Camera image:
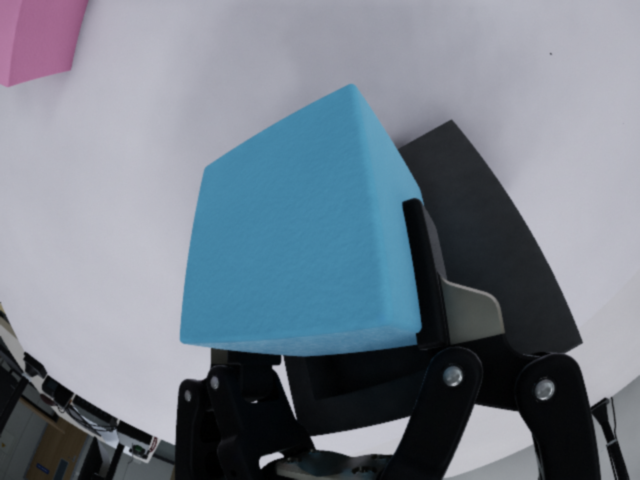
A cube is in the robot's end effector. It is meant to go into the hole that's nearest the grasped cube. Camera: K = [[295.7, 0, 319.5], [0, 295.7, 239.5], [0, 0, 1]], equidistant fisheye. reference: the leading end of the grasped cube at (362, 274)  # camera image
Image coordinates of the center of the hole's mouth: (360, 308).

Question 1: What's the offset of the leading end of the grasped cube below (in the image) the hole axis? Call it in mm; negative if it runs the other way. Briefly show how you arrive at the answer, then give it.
Leading end at (362, 274), hole at (360, 308)
Gap along the axis ≈ 5.6 mm
Pushed straight in, it lands at (368, 278)
Its miss has a component of 30.5 px up in the image
Scale that way ≈ 2.43 px/mm
Offset = 30.5 / 2.43 = 12.6 mm
Answer: -12.6
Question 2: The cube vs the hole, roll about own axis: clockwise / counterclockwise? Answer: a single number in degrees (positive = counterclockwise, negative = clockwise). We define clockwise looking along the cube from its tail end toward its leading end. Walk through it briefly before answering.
Across its leading end, its midline runs from (356, 209) to (369, 351)
Matched to the hole, that would run from (343, 215) to (385, 347)
So it's rolled about 12° clockwise
Answer: -12
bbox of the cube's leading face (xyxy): [301, 188, 449, 356]
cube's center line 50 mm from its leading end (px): (282, 227)
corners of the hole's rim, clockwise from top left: (287, 271), (402, 209), (462, 355), (314, 401)
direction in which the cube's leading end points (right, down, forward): [0.54, 0.34, 0.77]
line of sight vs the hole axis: 26°
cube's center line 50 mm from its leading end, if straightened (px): (284, 228)
